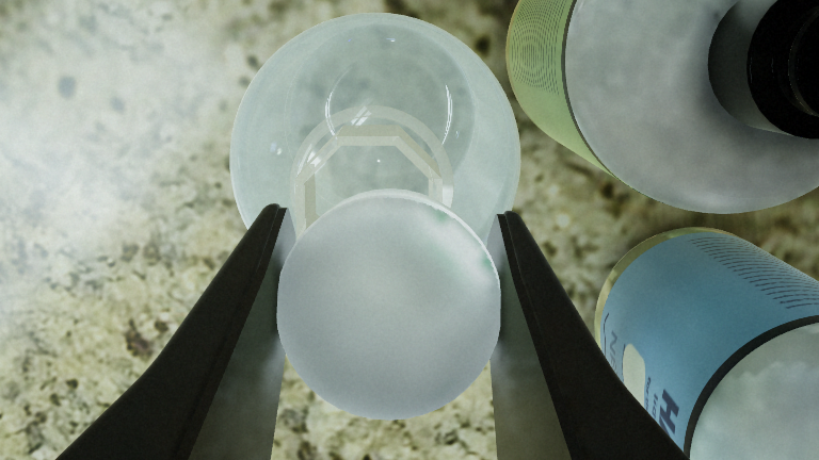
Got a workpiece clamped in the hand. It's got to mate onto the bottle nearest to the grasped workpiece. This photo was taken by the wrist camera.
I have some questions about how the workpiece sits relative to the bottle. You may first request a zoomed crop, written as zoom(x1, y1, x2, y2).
zoom(160, 30, 560, 430)
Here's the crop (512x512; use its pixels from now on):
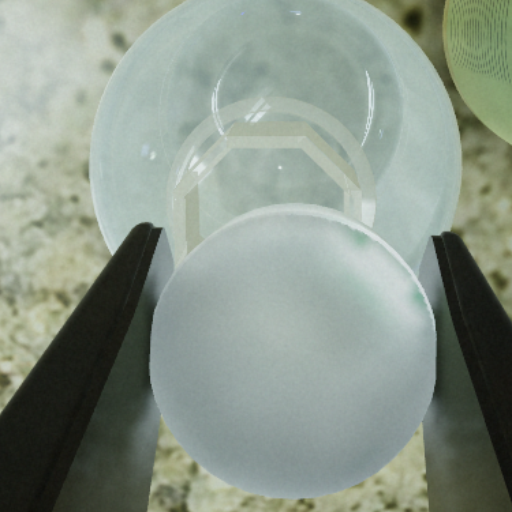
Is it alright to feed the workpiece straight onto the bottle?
Not yet. Tilt the workpiece's rear end 9° down in the image, pivoting on its leading end. Move the workpiece 3.2 mm left and 10.4 mm up in the image. Then slide it straight on.
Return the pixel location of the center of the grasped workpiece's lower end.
(295, 330)
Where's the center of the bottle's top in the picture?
(267, 228)
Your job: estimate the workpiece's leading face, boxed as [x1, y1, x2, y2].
[167, 203, 422, 455]
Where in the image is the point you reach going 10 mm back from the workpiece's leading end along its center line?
(294, 344)
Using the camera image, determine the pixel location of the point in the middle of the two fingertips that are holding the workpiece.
(285, 245)
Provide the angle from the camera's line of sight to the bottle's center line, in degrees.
12
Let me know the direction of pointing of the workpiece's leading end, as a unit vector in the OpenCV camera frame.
[-0.02, -0.07, 1.00]
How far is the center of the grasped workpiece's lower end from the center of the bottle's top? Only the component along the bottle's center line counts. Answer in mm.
Unclear when looking along the axis: roughly 1 to 14 mm. A side view would settle it.
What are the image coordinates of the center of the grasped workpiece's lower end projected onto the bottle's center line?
(265, 240)
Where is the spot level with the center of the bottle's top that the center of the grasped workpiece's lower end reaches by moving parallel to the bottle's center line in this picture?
(295, 314)
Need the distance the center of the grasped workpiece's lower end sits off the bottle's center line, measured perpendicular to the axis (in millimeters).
10.9
